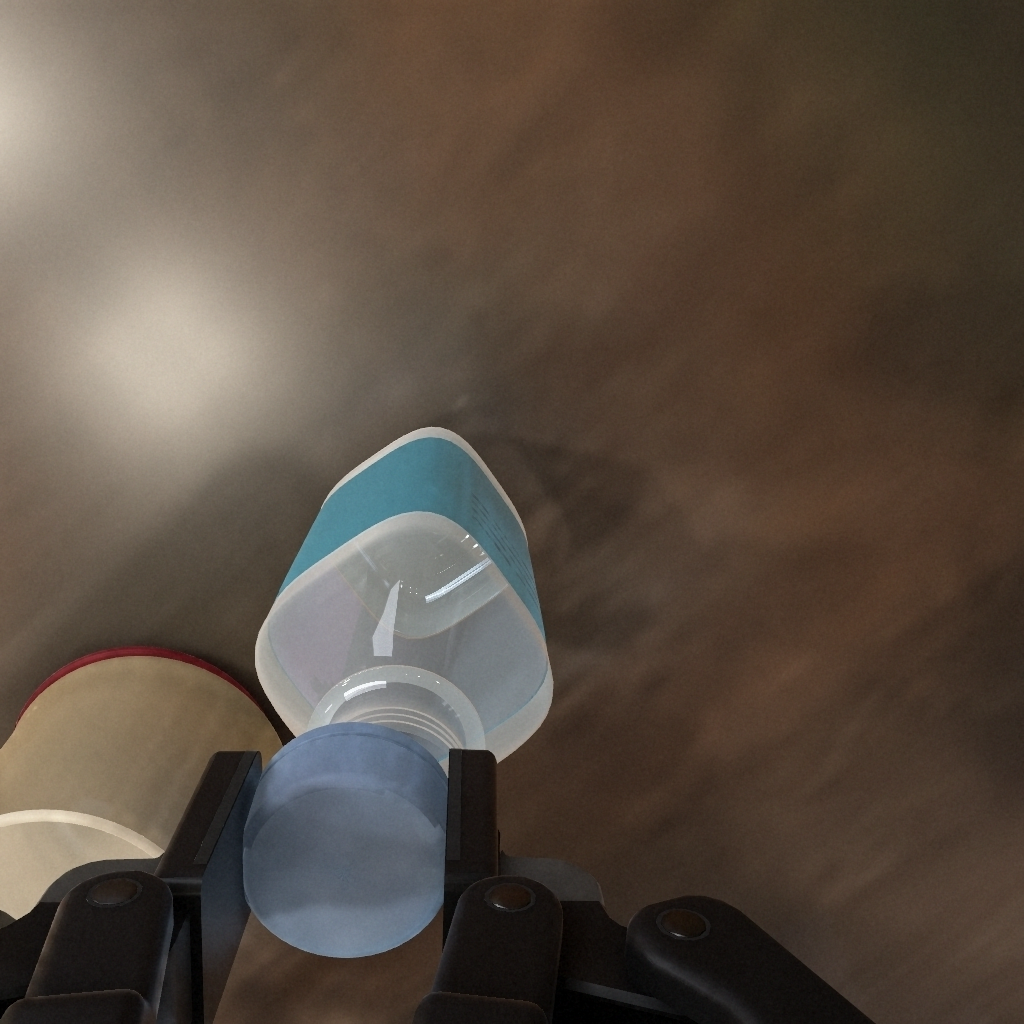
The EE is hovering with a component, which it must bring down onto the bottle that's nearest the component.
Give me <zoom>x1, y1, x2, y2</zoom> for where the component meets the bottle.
<zoom>130, 540, 520, 930</zoom>
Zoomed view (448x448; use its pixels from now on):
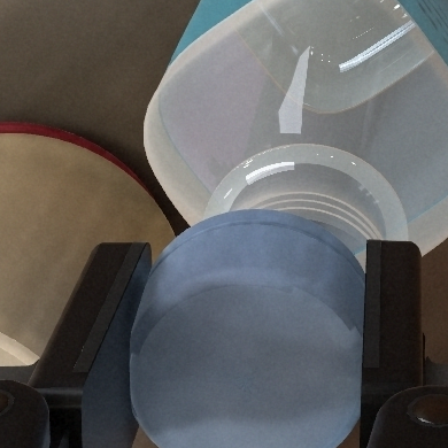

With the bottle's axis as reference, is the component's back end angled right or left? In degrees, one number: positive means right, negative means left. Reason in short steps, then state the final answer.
Leading end at (258, 310)
10 mm back along its center line: (251, 354)
If it were straight, that would be at (250, 353)
The difference has a component of 1.1 px right
At about 7.95 px/mm, that's 1.1 / 7.95 = 0.1 mm
Its back end leans asin(0.1 / 10) = 1° that way, so its leading end points left
Answer: 1

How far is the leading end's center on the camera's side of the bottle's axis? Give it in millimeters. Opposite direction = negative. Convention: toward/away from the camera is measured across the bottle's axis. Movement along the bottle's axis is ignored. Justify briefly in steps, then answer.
Leading end at (258, 310), bottle at (297, 296)
Gap along the axis ≈ 9.5 mm
Pushed straight on, it lands at (265, 274)
Its miss has a component of 17.7 px toward the camera
Scale that way ≈ 6.27 px/mm
Offset = 17.7 / 6.27 = 2.8 mm
Answer: 2.8

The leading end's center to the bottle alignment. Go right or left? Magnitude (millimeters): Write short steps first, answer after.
Leading end at (258, 310), bottle at (297, 296)
Gap along the axis ≈ 9.5 mm
Pushed straight on, it lands at (265, 274)
Its miss has a component of 35.4 px left
Scale that way ≈ 7.06 px/mm
Offset = 35.4 / 7.06 = 5.0 mm
Answer: right, 5.0 mm
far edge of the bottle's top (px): (284, 377)
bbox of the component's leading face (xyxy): [142, 207, 373, 408]
